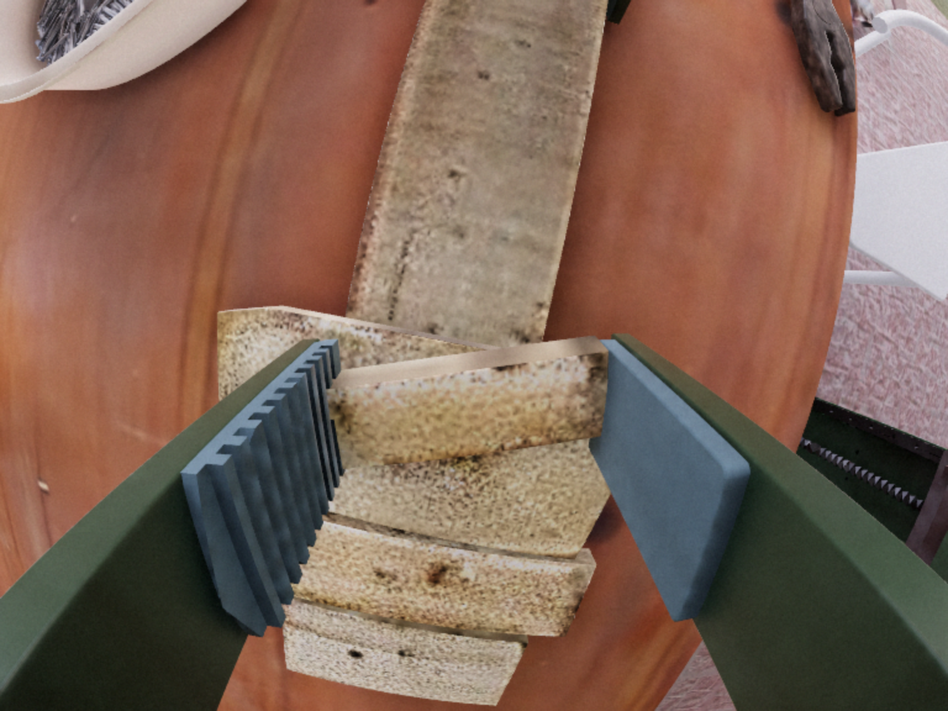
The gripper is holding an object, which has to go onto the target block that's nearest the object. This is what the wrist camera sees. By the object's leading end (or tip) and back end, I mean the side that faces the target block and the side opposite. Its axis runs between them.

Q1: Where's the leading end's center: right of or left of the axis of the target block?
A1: right

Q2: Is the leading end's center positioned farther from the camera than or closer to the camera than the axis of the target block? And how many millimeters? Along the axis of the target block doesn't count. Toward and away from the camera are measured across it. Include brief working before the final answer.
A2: Leading end at (466, 393), target block at (416, 439)
Gap along the axis ≈ 14.0 mm
Pushed straight on, it lands at (466, 377)
Its miss has a component of 69.3 px closer to the camera
Scale that way ≈ 4.33 px/mm
Offset = 69.3 / 4.33 = 16.0 mm
Final answer: closer, 16.0 mm

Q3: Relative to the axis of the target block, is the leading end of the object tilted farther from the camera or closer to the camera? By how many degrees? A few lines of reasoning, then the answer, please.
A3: If it were straight, the object would be seen about 14° from end-on
It's seen about 26° from end-on
Its back end leans 26 - 14 = 12° farther from the camera, so its leading end points closer to the camera
Final answer: closer, 12°

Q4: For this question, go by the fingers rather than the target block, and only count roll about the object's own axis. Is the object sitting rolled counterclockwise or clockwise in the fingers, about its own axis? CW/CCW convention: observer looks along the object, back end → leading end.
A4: counterclockwise

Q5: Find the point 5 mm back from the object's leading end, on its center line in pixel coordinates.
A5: (467, 405)

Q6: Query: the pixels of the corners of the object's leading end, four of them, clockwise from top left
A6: (330, 370), (594, 334), (596, 412), (351, 445)

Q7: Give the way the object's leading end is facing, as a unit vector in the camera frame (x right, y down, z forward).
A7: [-0.03, -0.35, 0.93]

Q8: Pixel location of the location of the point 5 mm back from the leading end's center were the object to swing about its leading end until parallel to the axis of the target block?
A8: (467, 400)
